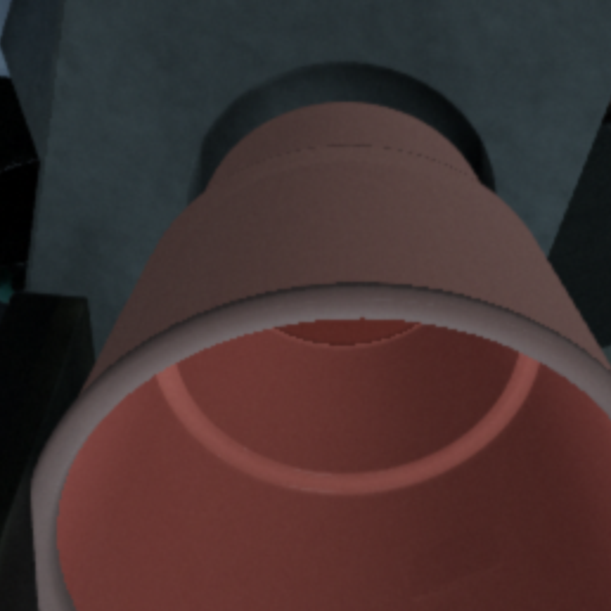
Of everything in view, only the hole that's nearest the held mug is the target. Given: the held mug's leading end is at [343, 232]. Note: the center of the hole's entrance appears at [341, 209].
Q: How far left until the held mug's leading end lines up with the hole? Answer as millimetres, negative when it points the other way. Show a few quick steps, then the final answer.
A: Leading end at [343, 232], hole at [341, 209]
Gap along the axis ≈ 2.8 mm
Pushed straight in, it lands at [343, 223]
Its miss has a component of 1.8 px right
Scale that way ≈ 6.01 px/mm
Offset = 1.8 / 6.01 = 0.3 mm
Final answer: 0.3

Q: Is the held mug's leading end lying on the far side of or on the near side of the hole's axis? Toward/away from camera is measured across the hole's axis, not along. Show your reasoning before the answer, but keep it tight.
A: Leading end at [343, 232], hole at [341, 209]
Gap along the axis ≈ 2.8 mm
Pushed straight in, it lands at [343, 223]
Its miss has a component of 14.3 px to the far side
Scale that way ≈ 5.31 px/mm
Offset = 14.3 / 5.31 = 2.7 mm
Final answer: Far side

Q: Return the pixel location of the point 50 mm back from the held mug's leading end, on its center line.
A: [350, 450]

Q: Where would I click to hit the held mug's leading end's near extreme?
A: [342, 98]

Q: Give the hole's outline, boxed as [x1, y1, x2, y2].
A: [188, 62, 496, 337]

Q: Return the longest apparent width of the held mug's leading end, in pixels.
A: 284 px

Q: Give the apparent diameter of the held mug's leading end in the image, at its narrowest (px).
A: 249 px

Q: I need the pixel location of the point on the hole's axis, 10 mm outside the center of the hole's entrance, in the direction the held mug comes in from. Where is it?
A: [342, 239]

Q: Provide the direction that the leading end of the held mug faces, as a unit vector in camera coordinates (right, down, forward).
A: [-0.02, -0.41, 0.91]

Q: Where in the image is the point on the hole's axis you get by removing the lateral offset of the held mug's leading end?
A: [341, 217]

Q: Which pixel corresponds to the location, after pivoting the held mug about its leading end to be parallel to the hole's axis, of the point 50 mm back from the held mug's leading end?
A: [346, 450]
